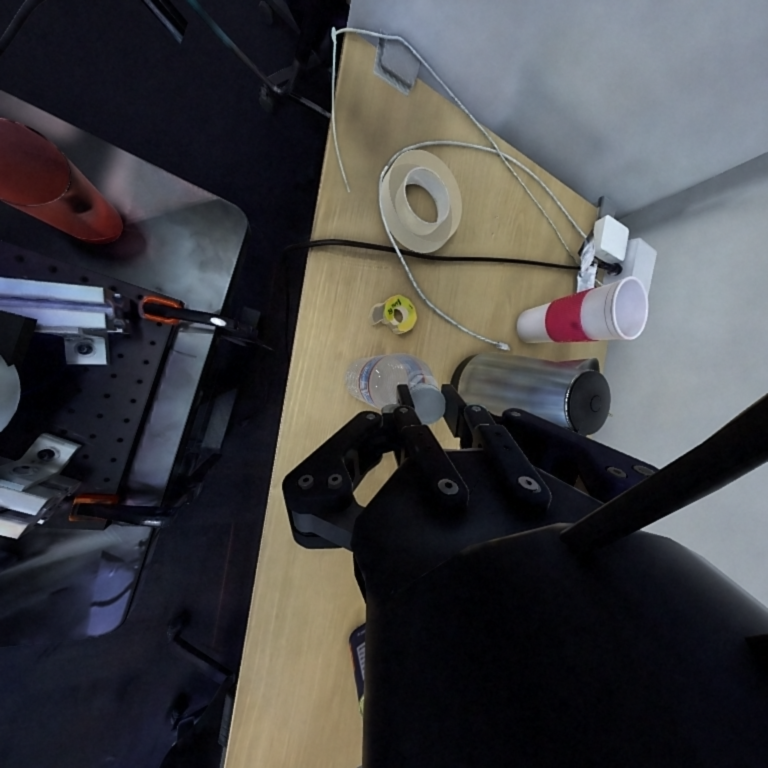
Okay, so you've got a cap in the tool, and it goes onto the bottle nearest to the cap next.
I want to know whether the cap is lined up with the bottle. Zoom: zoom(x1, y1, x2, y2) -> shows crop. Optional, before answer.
zoom(370, 350, 470, 450)
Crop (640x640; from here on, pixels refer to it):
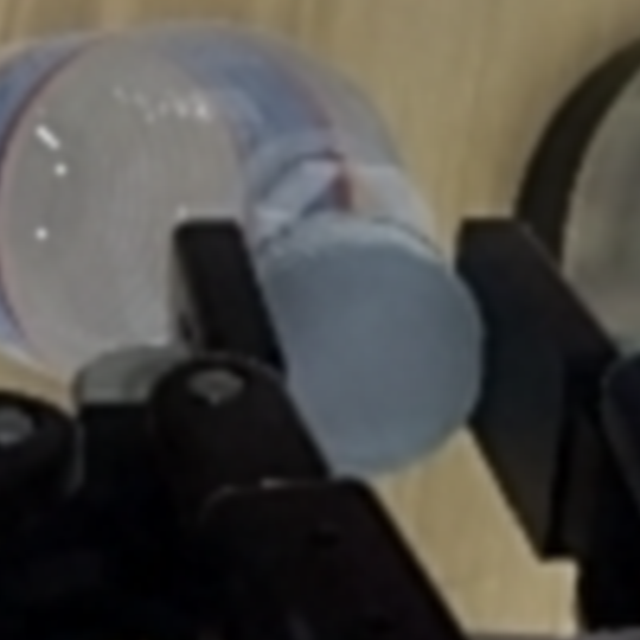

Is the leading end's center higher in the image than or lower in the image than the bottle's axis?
Lower

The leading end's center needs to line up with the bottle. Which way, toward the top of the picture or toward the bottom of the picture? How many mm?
Up, 10.2 mm

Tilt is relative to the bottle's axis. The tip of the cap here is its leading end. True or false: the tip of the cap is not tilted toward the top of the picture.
False

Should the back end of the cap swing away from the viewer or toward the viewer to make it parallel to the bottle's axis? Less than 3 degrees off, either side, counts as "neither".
Away

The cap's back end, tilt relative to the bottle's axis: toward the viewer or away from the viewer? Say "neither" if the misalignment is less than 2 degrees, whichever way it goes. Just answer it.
Toward

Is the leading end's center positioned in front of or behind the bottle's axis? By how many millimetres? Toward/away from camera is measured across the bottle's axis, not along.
In front, 10.1 mm

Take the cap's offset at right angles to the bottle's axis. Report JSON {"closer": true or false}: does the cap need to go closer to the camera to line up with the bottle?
{"closer": false}

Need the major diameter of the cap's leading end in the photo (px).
251 px

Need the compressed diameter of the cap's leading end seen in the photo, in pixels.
237 px

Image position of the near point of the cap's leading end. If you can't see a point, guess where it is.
[221, 297]

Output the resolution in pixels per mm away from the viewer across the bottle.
6.8

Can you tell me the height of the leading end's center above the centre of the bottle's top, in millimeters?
15.6 mm

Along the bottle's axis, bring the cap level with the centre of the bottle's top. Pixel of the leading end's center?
[276, 313]

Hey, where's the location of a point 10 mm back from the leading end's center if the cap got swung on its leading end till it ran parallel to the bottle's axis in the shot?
[387, 343]
